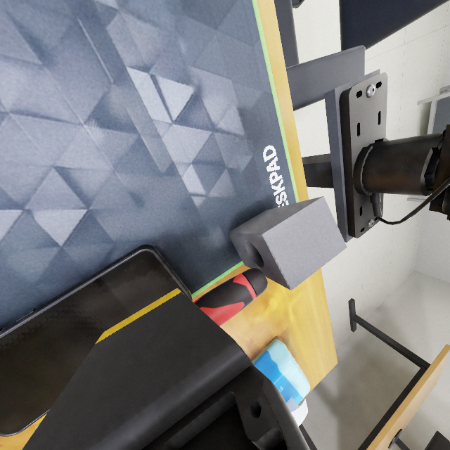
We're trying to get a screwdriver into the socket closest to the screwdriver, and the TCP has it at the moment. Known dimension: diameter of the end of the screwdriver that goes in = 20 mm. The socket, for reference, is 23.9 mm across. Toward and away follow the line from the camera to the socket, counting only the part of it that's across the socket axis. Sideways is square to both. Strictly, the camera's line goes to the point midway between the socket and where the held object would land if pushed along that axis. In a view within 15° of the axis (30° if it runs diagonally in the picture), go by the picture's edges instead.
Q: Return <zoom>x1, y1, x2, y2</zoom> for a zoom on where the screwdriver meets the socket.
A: <zoom>180, 160, 350, 330</zoom>
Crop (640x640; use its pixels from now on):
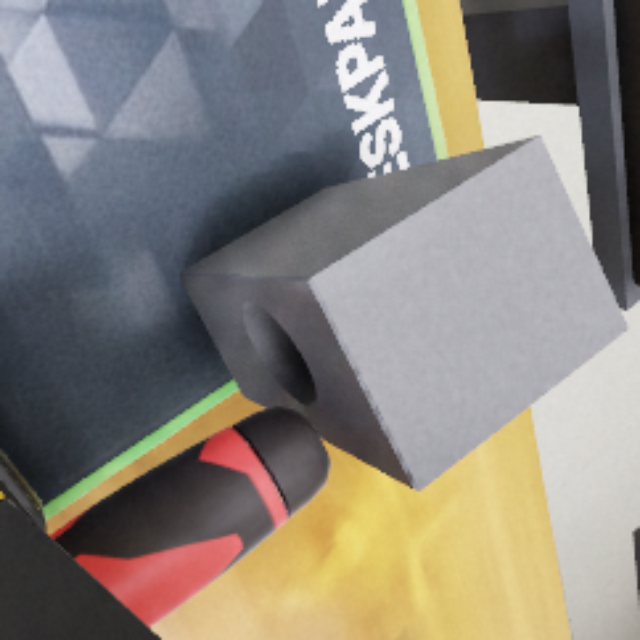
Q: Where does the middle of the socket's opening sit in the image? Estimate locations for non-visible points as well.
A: (277, 353)
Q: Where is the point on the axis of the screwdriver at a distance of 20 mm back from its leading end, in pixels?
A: (221, 495)
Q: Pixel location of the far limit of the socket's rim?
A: (265, 365)
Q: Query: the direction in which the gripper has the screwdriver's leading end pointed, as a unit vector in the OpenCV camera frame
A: [0.86, -0.46, 0.23]
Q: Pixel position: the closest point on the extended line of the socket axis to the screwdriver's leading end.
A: (256, 367)
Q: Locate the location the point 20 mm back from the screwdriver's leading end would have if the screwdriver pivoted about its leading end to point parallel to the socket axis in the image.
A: (223, 498)
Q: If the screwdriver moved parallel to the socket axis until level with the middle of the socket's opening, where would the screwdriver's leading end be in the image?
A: (337, 417)
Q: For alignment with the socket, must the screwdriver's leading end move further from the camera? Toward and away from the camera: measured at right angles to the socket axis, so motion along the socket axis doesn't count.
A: Yes
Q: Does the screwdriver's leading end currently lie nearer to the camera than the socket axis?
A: Yes
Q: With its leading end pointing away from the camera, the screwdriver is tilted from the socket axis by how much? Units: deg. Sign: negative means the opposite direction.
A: -1
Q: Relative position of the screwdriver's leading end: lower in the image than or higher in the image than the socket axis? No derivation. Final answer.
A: Lower
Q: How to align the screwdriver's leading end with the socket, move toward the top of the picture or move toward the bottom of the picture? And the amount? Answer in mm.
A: 16 mm up
